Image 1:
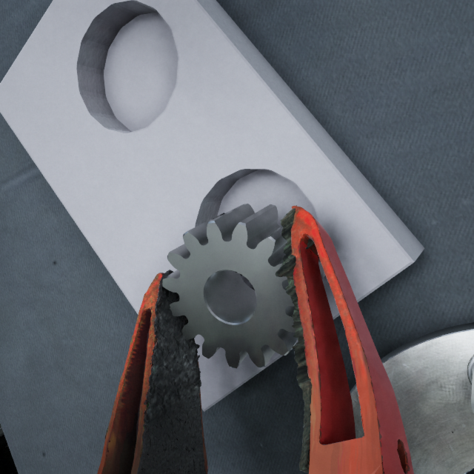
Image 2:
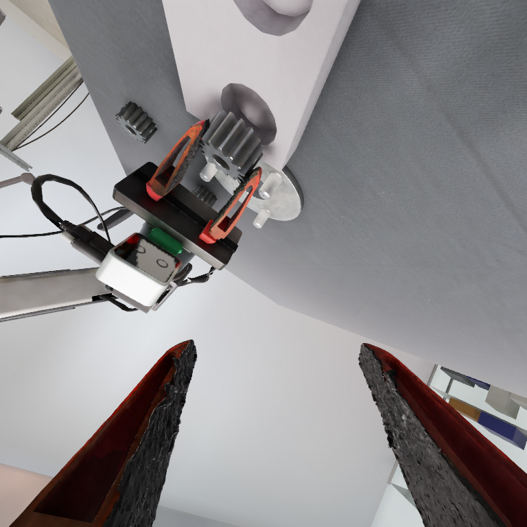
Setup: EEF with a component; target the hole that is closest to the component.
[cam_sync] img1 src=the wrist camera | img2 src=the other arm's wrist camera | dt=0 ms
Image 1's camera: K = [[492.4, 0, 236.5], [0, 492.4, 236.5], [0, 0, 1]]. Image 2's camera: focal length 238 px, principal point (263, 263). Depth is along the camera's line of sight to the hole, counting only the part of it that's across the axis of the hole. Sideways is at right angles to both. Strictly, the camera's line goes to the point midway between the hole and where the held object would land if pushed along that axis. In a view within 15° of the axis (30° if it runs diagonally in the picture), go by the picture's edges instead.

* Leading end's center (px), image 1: (261, 269)
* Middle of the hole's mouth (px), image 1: (254, 238)
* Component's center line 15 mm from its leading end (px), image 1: (243, 285)
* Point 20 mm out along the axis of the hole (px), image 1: (226, 246)
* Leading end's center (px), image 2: (240, 135)
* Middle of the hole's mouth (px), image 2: (248, 117)
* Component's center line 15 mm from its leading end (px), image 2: (228, 151)
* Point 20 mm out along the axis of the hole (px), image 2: (232, 137)
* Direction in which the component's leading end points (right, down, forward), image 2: [0.56, -0.82, 0.08]
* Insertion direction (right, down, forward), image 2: [0.52, -0.83, 0.21]
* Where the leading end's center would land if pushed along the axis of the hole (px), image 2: (246, 127)
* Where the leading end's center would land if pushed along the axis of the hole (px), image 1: (271, 264)
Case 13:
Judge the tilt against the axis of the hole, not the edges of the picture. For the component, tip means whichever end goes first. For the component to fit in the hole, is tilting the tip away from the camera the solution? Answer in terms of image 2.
Yes
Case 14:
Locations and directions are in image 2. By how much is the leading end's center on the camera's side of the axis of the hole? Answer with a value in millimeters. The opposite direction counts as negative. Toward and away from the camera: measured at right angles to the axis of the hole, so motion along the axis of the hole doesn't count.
-10.0
